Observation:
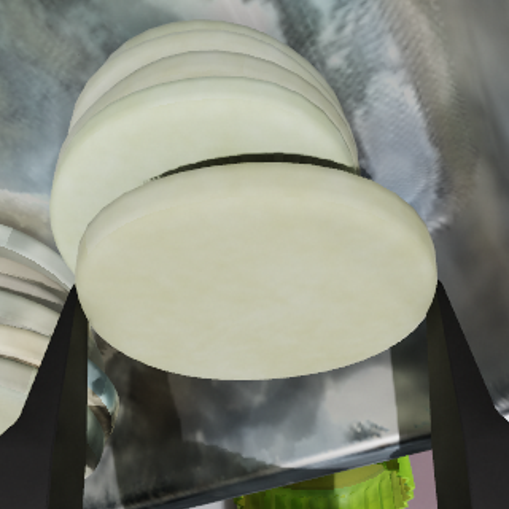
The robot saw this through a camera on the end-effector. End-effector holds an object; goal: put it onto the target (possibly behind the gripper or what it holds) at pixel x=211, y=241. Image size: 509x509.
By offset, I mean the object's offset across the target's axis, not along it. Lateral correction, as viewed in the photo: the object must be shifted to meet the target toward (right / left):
Left

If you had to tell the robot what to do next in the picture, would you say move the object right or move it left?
I'd say move it left.

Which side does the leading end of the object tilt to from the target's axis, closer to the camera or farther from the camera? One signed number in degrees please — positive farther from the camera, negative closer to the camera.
-10

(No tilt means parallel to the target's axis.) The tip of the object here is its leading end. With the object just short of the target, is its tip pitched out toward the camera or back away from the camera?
Out toward the camera
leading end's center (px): (257, 276)
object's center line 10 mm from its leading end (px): (258, 314)
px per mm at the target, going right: 4.2
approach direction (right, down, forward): [-0.02, -0.71, 0.70]
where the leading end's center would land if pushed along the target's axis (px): (257, 243)
